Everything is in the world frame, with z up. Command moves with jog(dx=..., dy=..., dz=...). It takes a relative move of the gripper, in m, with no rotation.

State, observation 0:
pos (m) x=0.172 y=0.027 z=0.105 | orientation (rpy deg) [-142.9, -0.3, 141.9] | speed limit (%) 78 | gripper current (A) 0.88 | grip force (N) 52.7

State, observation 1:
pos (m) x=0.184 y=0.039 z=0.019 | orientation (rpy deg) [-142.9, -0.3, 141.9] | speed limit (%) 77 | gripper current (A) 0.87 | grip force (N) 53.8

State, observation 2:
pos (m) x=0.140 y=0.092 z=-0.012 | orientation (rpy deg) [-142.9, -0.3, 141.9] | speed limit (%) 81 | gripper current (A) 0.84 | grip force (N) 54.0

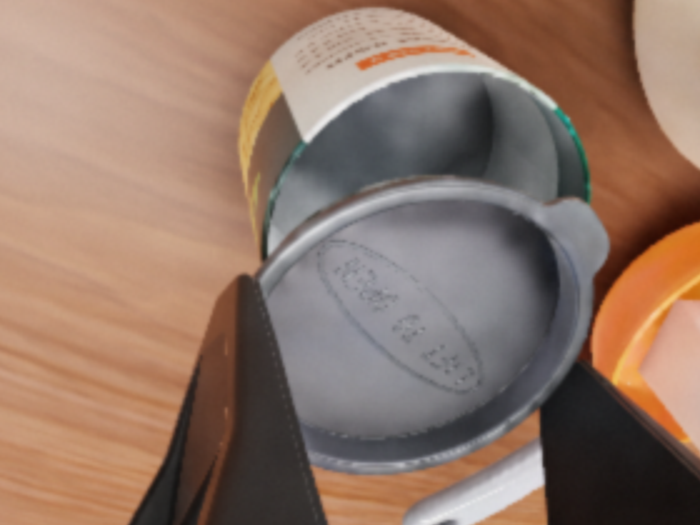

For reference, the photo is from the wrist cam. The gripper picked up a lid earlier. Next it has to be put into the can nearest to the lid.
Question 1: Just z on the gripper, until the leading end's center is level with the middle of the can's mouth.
jog(dx=0.000, dy=0.000, dz=-0.005)
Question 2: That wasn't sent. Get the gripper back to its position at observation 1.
jog(dx=0.044, dy=-0.053, dz=0.031)
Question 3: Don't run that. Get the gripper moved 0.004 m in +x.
jog(dx=0.004, dy=0.000, dz=0.000)
